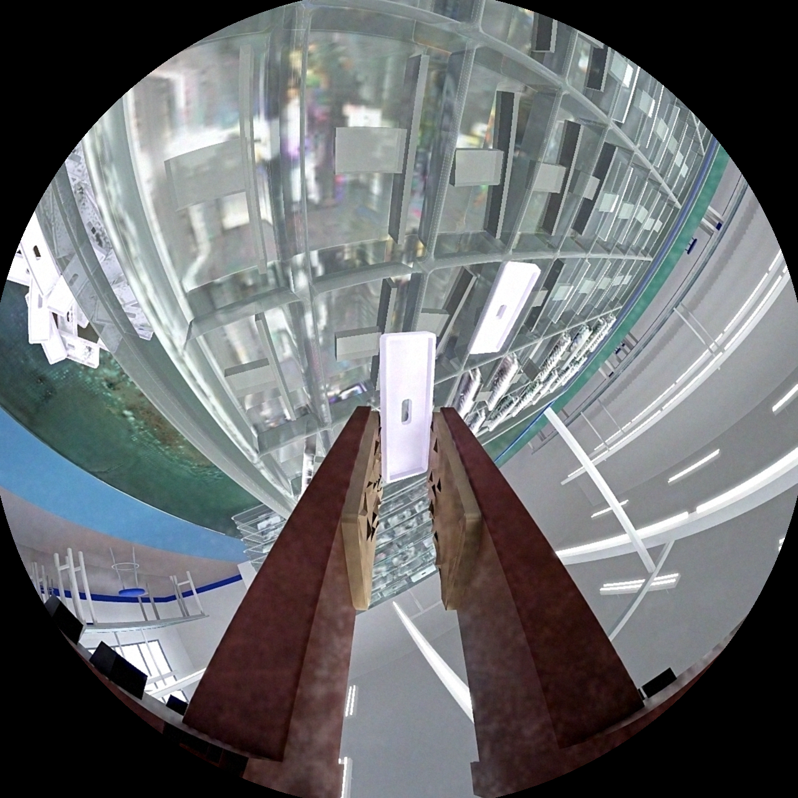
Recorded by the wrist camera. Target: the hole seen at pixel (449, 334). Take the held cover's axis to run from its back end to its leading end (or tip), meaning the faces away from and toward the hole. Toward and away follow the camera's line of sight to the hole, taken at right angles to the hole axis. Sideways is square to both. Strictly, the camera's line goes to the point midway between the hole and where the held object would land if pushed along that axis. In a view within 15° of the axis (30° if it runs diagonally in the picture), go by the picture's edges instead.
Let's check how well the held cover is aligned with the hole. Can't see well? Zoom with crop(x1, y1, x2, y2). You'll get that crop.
crop(150, 150, 590, 590)
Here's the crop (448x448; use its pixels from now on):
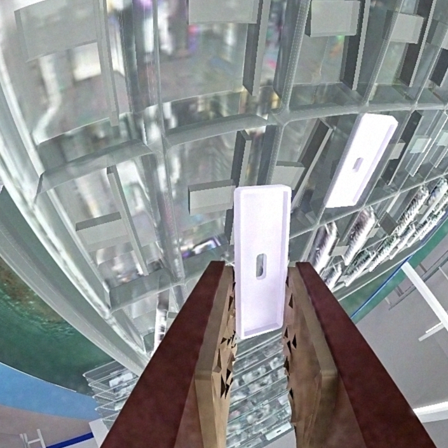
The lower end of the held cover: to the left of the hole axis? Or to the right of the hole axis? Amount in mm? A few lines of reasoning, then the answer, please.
Leading end at (258, 264), hole at (304, 187)
Gap along the axis ≈ 10.8 mm
Pushed straight in, it lands at (236, 230)
Its miss has a component of 81.2 px left
Scale that way ≈ 4.03 px/mm
Offset = 81.2 / 4.03 = 20.1 mm
So: 20.1 mm left
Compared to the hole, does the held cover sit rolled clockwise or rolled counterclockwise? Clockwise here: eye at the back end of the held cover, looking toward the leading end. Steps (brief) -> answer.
Across its leading end, its midline runs from (256, 327) to (259, 185)
Matched to the hole, that would run from (268, 323) to (244, 187)
So it's rolled about 11° clockwise
So: clockwise
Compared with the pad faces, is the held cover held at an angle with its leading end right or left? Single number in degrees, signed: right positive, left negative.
-26
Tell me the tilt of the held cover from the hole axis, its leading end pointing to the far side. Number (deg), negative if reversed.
29
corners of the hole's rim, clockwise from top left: (286, 123), (360, 113), (315, 225), (258, 248)
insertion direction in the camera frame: [-0.49, -0.75, 0.44]
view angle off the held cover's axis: 36°
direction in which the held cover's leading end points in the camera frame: [-0.44, -0.35, 0.83]
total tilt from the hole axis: 32°
